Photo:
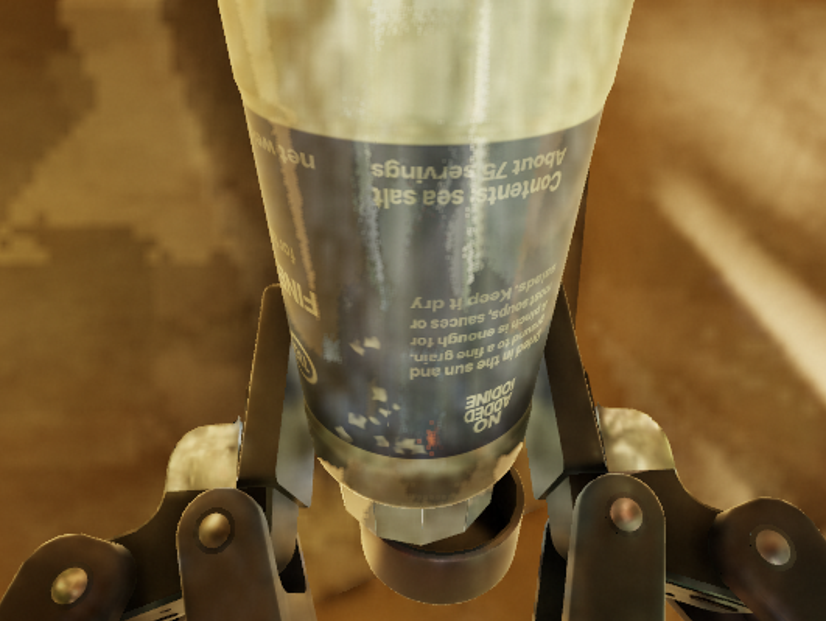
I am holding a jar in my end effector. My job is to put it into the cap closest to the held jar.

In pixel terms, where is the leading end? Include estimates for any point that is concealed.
(416, 471)

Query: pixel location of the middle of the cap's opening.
(440, 486)

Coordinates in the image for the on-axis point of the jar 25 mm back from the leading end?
(417, 400)

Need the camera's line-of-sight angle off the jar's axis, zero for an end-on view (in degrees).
35°

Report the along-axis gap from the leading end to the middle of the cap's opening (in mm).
9.6 mm

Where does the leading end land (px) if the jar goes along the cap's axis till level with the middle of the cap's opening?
(416, 497)

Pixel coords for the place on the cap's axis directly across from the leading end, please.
(442, 460)

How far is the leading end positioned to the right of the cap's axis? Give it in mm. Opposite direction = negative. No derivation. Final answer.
-6.3

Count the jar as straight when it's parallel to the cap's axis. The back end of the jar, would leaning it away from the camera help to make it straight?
Yes

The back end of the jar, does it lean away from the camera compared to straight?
No

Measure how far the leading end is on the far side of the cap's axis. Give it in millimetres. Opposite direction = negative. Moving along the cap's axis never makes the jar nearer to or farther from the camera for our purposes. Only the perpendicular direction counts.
-4.0

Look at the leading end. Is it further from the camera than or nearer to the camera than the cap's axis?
nearer

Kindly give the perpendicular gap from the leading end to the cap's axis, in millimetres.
7.5 mm
